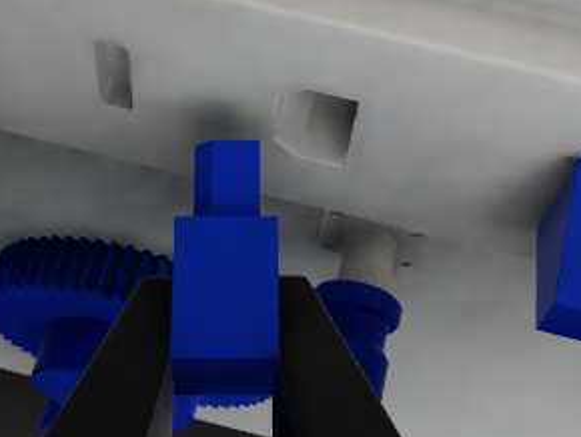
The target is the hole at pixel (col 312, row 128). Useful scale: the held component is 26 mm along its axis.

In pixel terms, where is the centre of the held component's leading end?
(226, 163)

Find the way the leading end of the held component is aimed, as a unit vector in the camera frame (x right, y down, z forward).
[-0.02, -0.86, 0.51]

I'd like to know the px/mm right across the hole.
7.7

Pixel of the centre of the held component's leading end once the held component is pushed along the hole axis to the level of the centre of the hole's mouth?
(241, 112)

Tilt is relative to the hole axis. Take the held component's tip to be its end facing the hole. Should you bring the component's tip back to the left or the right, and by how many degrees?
The right, 14.4°

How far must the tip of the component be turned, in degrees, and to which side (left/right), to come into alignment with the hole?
14.4 degrees, right

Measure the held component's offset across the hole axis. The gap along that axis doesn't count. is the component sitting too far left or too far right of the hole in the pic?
too far left

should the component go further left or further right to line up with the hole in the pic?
further right

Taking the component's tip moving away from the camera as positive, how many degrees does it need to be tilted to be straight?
4.5°

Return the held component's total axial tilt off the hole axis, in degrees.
15.1
